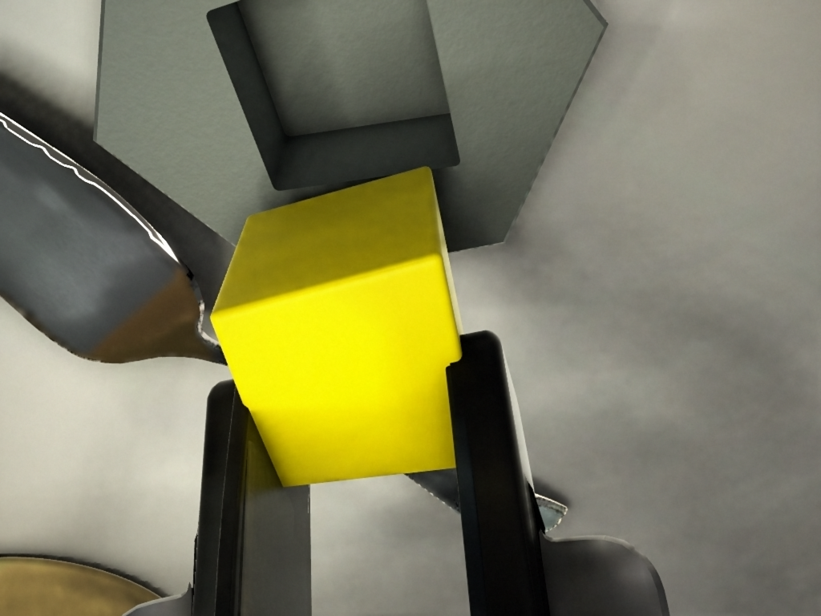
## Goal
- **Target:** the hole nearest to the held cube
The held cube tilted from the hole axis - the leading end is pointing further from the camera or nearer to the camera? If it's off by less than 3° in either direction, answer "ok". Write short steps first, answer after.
If it were straight, the held cube would be seen about 38° from end-on
It's seen about 28° from end-on
Its tail end leans 38 - 28 = 10° nearer to the camera, so its leading end points further from the camera
So: further
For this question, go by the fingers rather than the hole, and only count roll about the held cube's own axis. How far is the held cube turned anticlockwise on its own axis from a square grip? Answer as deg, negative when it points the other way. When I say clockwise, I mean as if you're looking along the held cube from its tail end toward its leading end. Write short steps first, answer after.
Across its leading end, its midline runs from [272, 294] to [449, 260]
Square in the fingers, that would run from [273, 297] to [448, 256]
So it's rolled about 3° clockwise
So: -3
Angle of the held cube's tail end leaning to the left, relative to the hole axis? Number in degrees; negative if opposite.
1
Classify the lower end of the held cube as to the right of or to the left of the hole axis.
right
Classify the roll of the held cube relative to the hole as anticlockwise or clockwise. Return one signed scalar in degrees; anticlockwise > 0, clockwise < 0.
-2
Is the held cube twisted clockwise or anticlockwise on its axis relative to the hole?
clockwise
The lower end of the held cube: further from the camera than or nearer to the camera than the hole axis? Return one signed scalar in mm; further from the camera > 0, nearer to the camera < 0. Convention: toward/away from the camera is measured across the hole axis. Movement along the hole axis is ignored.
26.2
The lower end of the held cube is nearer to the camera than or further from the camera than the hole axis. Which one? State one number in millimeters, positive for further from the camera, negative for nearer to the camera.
26.2
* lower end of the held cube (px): [360, 277]
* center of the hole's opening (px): [339, 86]
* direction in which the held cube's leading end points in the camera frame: [-0.02, -0.50, 0.86]
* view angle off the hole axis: 25°
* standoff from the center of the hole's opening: 9.2 mm
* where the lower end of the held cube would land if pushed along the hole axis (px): [361, 242]
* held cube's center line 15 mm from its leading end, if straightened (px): [356, 344]
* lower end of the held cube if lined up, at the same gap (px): [335, 117]
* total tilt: 10°
